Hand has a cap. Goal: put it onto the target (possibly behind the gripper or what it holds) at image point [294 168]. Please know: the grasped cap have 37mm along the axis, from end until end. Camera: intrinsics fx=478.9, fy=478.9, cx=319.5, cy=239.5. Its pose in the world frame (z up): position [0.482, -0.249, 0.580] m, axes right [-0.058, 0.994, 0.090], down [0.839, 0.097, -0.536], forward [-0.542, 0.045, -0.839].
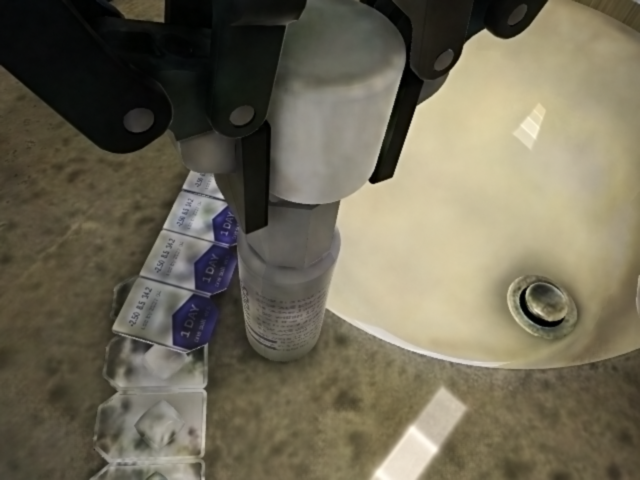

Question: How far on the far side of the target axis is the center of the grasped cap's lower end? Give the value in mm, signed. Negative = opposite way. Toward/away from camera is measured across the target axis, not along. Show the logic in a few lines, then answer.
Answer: Leading end at [310, 156], target at [294, 168]
Gap along the axis ≈ 7.5 mm
Pushed straight on, it lands at [308, 174]
Its miss has a component of 4.2 px closer to the camera
Scale that way ≈ 2.69 px/mm
Offset = 4.2 / 2.69 = 1.6 mm
Answer: -1.6

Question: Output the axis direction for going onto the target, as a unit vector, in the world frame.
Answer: [0.00, 0.00, -1.00]

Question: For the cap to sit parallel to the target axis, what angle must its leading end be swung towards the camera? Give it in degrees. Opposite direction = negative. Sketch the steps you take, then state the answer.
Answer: If it were straight, the cap would be seen about 43° from end-on
It's seen about 42° from end-on
Its back end leans 43 - 42 = 1° closer to the camera, so its leading end points farther from the camera
Answer: 1

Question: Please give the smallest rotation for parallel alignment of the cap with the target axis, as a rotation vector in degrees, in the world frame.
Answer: [0, -1, 0]

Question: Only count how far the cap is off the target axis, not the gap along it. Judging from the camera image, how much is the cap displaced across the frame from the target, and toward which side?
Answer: 4.1 mm toward the right

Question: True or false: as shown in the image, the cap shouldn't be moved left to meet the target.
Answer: False

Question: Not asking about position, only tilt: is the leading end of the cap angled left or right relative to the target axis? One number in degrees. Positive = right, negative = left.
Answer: 0
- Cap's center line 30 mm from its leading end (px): [320, 63]
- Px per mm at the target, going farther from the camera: 2.7
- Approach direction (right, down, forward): [-0.09, 0.54, 0.84]
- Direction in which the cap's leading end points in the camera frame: [-0.09, 0.52, 0.85]
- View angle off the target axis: 41°
